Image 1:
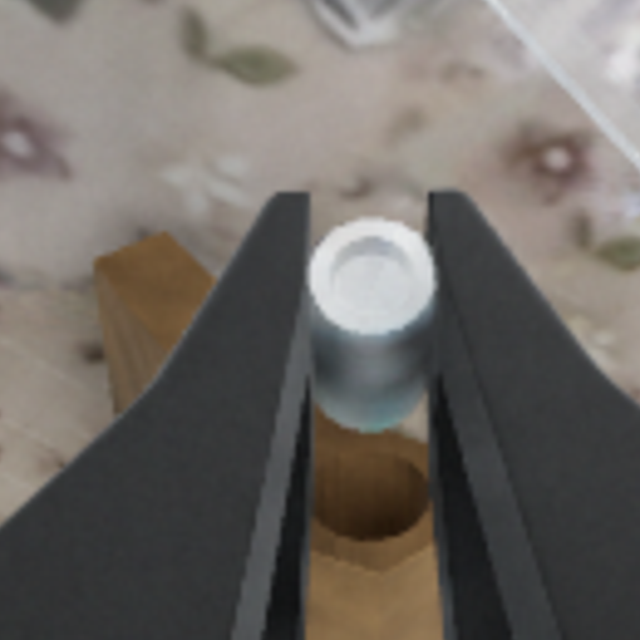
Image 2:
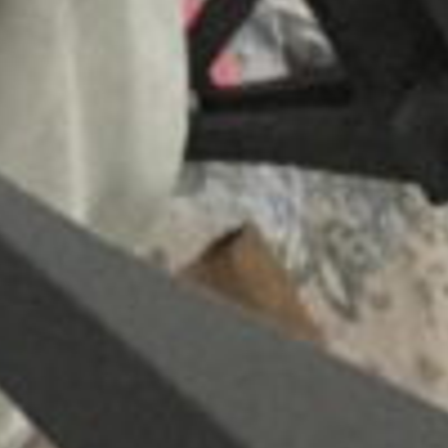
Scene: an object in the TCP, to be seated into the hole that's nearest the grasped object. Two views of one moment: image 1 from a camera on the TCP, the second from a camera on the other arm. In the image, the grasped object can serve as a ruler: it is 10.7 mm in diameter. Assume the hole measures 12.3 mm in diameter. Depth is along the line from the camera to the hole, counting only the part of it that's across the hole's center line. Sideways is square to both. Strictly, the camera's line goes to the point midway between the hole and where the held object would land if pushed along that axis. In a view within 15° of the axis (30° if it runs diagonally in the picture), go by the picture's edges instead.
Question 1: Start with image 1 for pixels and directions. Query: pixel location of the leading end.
(368, 380)
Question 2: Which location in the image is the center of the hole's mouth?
(368, 494)
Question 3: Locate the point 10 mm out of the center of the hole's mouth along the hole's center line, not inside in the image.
(369, 430)
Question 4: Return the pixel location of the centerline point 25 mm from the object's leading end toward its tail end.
(371, 290)
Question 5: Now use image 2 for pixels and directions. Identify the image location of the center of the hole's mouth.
(222, 244)
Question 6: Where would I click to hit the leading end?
(186, 188)
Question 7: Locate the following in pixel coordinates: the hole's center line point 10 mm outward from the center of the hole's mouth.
(201, 210)
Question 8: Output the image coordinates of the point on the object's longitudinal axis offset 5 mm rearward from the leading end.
(183, 169)
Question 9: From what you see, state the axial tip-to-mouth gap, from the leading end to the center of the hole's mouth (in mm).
16.8 mm
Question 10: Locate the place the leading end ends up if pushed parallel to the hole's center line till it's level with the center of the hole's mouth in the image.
(220, 245)
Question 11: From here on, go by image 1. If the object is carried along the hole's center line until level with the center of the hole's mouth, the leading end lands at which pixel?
(365, 491)
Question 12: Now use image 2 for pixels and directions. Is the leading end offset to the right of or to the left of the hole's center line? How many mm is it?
left, 0.4 mm
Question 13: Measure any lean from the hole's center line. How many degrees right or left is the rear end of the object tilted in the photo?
22° right.
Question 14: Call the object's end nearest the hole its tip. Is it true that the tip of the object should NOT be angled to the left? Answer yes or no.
yes
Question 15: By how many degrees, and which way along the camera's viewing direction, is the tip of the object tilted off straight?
17° away from the camera
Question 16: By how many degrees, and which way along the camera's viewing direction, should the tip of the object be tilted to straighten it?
17° toward the camera
